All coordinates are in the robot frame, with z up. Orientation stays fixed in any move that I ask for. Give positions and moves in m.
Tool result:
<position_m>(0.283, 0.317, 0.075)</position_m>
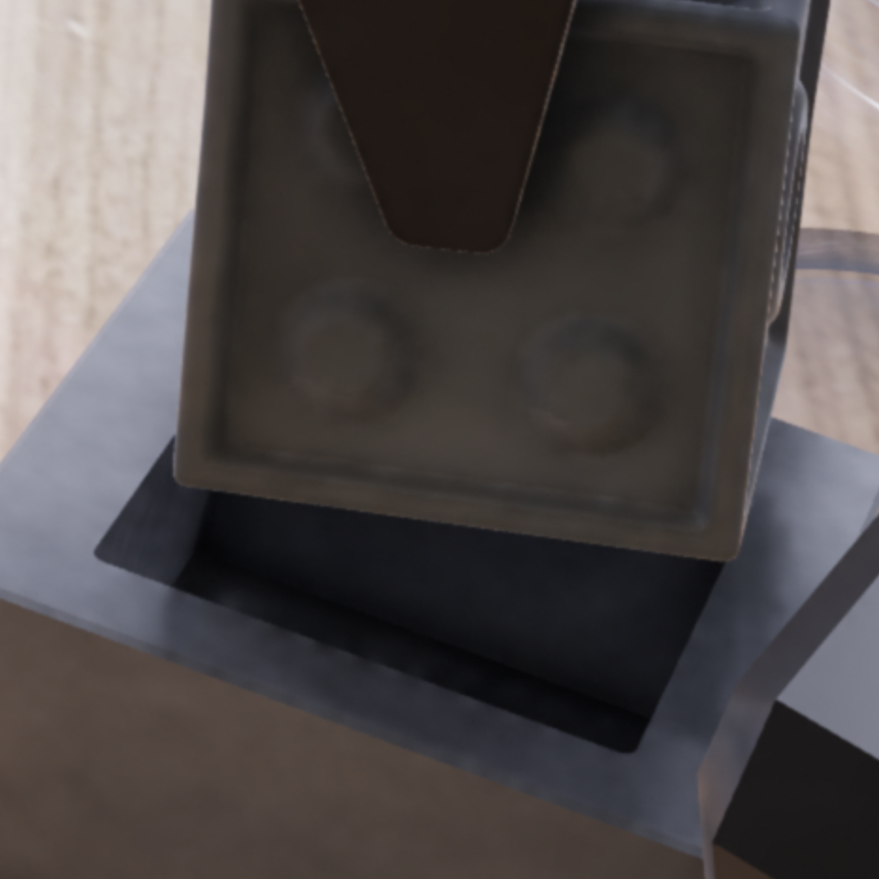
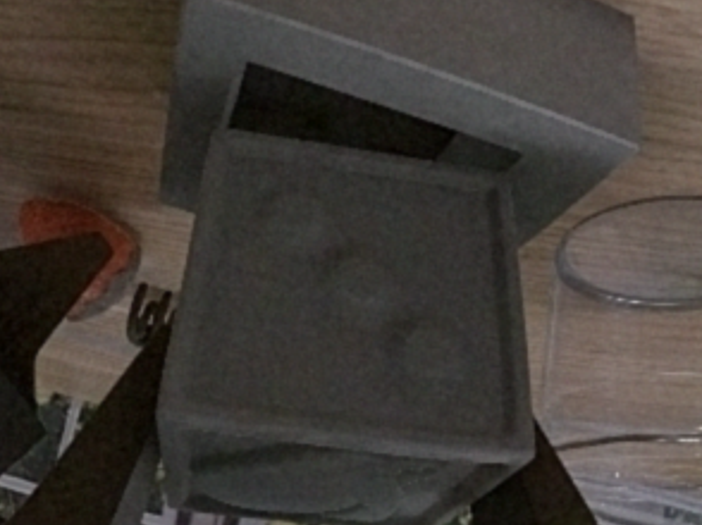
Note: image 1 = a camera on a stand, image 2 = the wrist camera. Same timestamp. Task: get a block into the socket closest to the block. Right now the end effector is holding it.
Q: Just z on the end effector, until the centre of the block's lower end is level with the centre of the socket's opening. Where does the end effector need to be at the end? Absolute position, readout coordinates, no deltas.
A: (0.283, 0.317, 0.063)

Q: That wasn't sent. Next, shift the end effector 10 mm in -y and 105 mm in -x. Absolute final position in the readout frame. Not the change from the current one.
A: (0.178, 0.307, 0.075)
